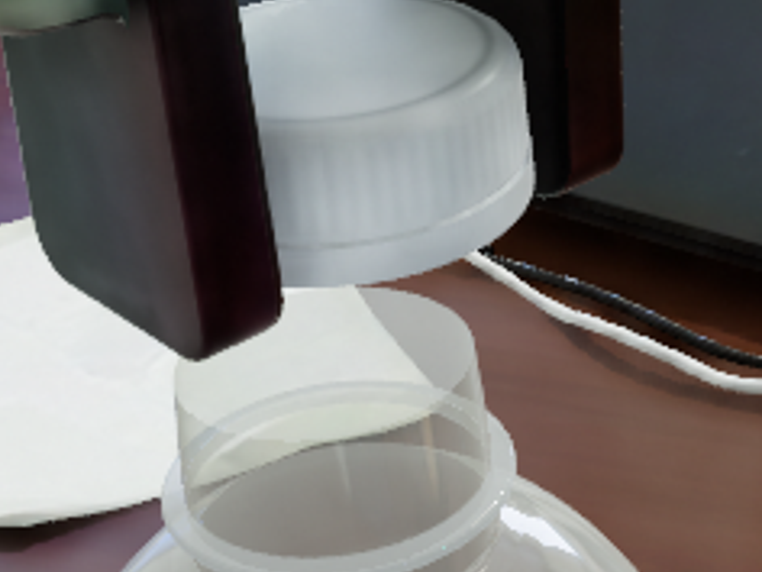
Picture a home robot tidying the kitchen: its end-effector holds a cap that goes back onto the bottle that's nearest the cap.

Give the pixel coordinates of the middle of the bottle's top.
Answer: (324,358)
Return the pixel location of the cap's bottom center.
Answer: (345,196)
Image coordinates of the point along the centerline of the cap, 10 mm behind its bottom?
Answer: (331,75)
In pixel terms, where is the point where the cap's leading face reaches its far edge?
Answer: (333,117)
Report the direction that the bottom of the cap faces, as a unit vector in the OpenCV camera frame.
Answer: [0.05, 0.89, 0.45]
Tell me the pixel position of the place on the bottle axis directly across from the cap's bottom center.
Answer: (300,174)
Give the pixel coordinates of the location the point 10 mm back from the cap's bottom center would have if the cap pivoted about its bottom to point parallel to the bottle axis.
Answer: (330,73)
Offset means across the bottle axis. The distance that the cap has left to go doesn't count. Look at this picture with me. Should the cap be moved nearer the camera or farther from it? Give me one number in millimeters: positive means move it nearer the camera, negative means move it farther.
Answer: -4.9 mm
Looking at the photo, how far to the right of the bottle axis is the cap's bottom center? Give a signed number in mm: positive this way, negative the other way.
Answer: 3.2
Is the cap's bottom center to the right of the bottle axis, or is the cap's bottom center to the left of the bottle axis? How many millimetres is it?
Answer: right, 3.2 mm
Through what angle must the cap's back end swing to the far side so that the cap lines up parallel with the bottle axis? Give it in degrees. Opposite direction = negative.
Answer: 1
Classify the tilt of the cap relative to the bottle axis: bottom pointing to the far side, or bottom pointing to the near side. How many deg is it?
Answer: far side, 1°
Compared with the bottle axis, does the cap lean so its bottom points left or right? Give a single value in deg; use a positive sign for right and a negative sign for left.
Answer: 0
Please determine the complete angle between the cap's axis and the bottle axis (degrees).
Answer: 1°
